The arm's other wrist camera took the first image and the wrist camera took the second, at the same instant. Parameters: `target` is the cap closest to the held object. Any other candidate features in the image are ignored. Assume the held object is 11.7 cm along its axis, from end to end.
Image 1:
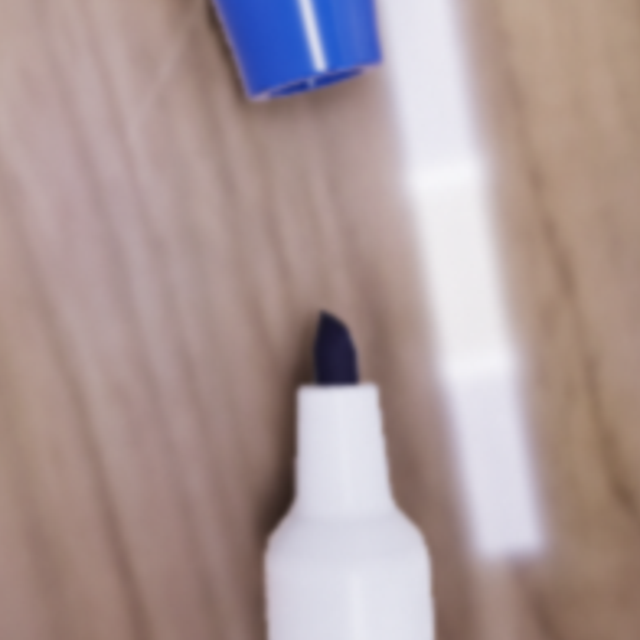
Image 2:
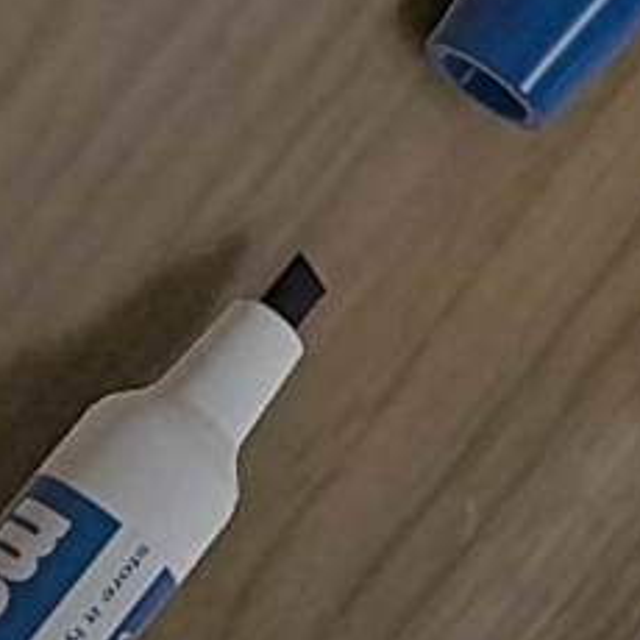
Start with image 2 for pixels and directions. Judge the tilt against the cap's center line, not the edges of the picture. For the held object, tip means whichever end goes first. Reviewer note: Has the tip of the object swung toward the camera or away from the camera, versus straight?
The tip has swung 17° away from the camera.
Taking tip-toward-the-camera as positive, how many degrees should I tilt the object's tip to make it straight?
17 degrees
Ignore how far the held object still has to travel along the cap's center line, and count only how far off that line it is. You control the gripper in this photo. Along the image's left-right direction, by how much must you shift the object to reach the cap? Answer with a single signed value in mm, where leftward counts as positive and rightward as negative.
-3.0 mm
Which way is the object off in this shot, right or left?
It's off to the left.
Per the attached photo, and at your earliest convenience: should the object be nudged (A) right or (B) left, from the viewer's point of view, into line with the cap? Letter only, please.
A
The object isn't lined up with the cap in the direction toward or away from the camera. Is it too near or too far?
Too near
